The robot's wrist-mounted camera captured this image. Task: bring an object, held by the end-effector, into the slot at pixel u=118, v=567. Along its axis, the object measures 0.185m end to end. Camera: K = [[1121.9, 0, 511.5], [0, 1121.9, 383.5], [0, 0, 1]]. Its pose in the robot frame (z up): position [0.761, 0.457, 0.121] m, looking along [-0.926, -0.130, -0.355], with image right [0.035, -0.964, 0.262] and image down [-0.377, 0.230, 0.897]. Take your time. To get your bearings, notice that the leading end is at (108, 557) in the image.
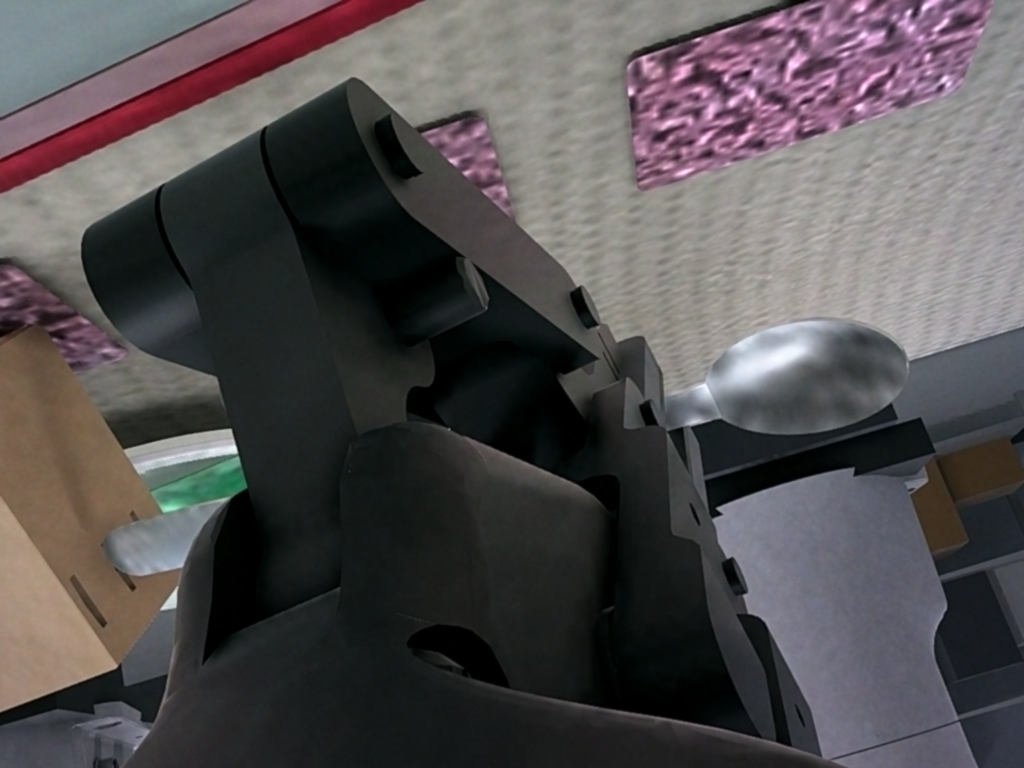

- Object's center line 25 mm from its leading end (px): (176, 539)
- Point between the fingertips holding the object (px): (609, 427)
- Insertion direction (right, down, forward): [-0.89, 0.37, 0.27]
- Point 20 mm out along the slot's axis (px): (186, 539)
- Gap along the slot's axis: 5.7 mm
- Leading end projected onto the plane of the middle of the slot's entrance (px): (88, 565)
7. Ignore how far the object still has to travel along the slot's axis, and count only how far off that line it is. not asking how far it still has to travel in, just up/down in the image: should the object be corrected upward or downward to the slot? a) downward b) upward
a
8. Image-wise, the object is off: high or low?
High
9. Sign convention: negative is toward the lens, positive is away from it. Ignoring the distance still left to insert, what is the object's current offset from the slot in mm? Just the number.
-9.6
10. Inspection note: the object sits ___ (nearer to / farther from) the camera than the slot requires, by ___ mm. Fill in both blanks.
Nearer to, 9.6 mm
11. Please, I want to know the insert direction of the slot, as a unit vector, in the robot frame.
[-0.42, 0.91, 0.00]
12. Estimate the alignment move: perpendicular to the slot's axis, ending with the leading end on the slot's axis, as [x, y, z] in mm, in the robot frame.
[-9.0, -4.2, -0.8]
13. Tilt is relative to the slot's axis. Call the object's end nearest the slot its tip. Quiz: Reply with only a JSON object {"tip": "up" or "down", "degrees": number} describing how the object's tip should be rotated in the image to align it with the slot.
{"tip": "down", "degrees": 5}
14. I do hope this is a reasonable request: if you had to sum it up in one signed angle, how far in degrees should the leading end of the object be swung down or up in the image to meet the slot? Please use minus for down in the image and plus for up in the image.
-5°
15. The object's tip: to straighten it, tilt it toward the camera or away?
Toward, by 18°.
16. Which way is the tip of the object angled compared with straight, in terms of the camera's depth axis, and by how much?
Away from the camera, 18°
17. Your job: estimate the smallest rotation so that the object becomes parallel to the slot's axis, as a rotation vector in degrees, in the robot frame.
[10, 5, -15]
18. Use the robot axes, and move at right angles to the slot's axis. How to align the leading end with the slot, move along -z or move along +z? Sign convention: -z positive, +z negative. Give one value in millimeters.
0.8
